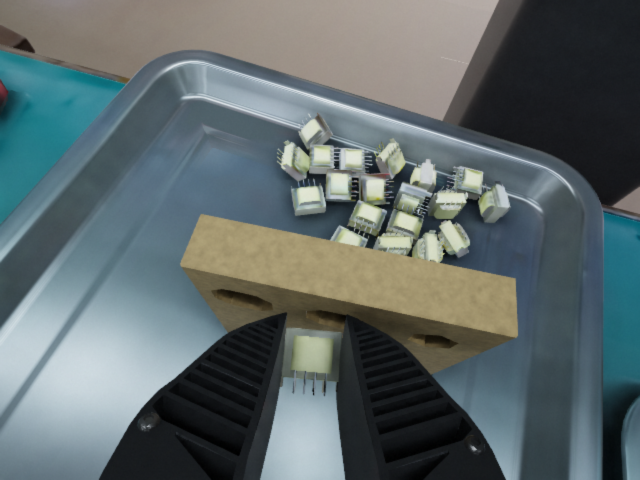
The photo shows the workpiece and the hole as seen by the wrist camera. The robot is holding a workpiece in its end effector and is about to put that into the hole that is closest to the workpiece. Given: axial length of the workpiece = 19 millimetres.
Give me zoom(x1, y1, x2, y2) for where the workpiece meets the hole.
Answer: zoom(210, 240, 400, 430)
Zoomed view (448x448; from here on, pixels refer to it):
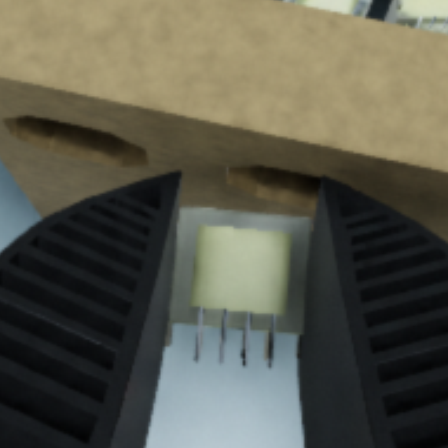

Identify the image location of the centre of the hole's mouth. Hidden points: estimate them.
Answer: [297, 190]

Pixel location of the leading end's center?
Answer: [245, 212]

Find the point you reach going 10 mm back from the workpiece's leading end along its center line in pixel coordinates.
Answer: [238, 290]

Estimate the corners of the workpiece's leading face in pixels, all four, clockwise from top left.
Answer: [179, 205], [313, 217], [308, 220], [182, 208]

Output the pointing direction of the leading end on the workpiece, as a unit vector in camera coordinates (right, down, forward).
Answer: [0.09, -0.95, 0.29]

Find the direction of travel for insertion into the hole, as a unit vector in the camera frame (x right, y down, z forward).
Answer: [0.20, -0.87, 0.46]

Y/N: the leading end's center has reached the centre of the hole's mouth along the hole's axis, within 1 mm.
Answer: No

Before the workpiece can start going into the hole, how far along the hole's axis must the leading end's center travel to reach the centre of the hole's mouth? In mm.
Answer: 5.3 mm

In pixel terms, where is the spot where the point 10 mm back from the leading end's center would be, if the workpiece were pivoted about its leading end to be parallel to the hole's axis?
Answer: [229, 288]

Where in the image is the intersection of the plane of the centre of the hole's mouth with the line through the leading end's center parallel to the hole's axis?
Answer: [253, 174]

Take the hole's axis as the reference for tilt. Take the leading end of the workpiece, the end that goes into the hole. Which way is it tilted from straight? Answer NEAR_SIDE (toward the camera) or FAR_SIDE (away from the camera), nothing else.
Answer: NEAR_SIDE

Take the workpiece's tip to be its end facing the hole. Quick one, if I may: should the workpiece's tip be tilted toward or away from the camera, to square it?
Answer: Away

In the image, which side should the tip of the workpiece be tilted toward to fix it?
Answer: Right

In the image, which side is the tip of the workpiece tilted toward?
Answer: Left
